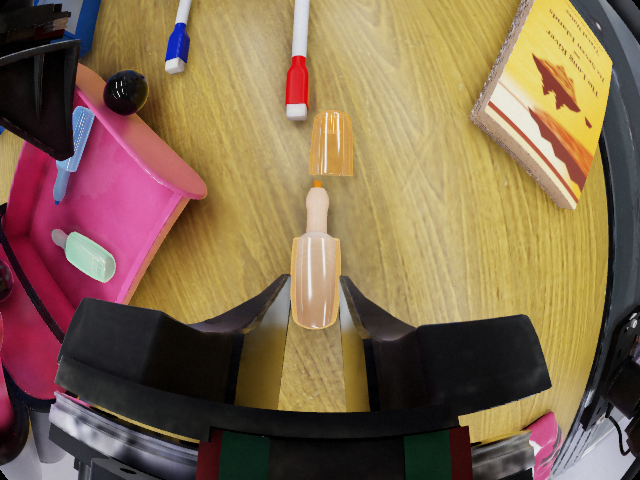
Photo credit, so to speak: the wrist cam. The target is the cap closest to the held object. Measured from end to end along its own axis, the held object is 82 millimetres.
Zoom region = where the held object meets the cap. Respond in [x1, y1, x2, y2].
[240, 140, 360, 260]
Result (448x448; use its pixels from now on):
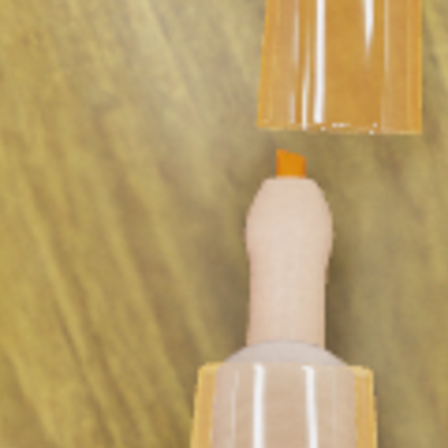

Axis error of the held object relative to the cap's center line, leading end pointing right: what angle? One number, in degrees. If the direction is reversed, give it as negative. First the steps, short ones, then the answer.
Leading end at (290, 150)
30 mm back along its center line: (286, 345)
If it were straight, that would be at (284, 345)
The difference has a component of 3.6 px right
At about 6.66 px/mm, that's 3.6 / 6.66 = 0.5 mm
Its back end leans asin(0.5 / 30) = 1° that way, so its leading end points left
Final answer: -1

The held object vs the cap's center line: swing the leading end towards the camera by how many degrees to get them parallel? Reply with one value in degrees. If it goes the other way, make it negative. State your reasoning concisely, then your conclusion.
If it were straight, the held object would be seen about 88° from end-on
It's seen about 71° from end-on
Its back end leans 88 - 71 = 17° closer to the camera, so its leading end points farther from the camera
Final answer: 17

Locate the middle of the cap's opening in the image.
(338, 129)

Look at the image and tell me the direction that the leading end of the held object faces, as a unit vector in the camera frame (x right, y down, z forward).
[0.02, -0.99, 0.11]

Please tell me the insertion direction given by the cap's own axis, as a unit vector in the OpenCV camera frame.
[0.04, -0.98, -0.18]

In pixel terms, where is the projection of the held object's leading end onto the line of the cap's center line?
(337, 152)

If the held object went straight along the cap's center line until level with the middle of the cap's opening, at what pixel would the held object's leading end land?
(291, 127)
